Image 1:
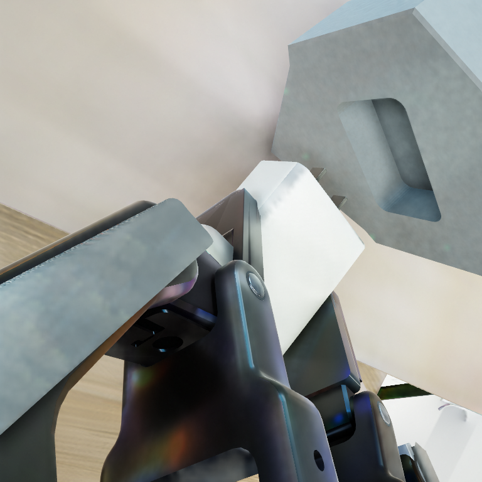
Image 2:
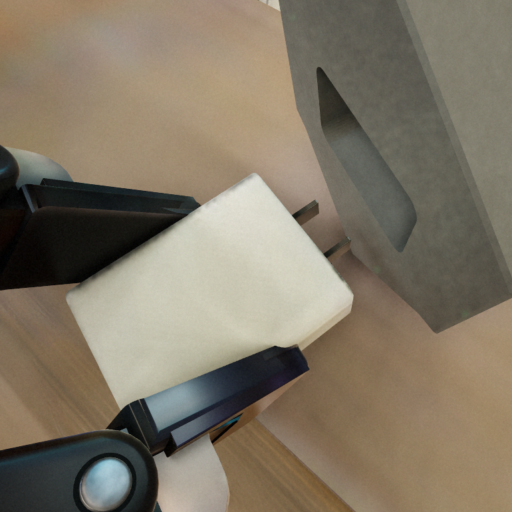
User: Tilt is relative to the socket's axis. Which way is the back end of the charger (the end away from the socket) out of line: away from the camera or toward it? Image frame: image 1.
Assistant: Away from the camera

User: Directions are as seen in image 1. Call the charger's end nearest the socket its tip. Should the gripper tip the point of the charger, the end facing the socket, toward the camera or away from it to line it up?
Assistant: Away from it

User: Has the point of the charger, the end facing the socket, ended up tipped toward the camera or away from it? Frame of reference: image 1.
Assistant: Toward the camera

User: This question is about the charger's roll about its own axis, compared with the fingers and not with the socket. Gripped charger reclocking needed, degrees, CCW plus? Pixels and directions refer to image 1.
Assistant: +2°

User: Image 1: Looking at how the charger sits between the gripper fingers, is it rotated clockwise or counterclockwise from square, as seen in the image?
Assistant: Clockwise

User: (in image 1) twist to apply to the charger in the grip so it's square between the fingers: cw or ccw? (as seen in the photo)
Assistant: ccw

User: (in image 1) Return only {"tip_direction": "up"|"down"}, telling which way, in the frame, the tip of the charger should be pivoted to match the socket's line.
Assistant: {"tip_direction": "down"}

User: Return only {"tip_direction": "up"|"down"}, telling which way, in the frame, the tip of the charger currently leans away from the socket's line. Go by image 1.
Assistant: {"tip_direction": "up"}

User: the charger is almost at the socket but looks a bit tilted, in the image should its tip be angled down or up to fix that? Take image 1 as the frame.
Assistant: its tip should be angled down.

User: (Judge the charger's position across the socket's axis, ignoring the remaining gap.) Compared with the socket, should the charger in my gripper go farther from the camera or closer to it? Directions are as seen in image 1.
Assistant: It should go closer to the camera.

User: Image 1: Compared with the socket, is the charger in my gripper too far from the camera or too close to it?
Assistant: It's too far from the camera.

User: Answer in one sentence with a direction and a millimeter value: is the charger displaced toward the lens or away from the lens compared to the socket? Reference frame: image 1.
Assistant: It is displaced 16.3 mm away from the lens.
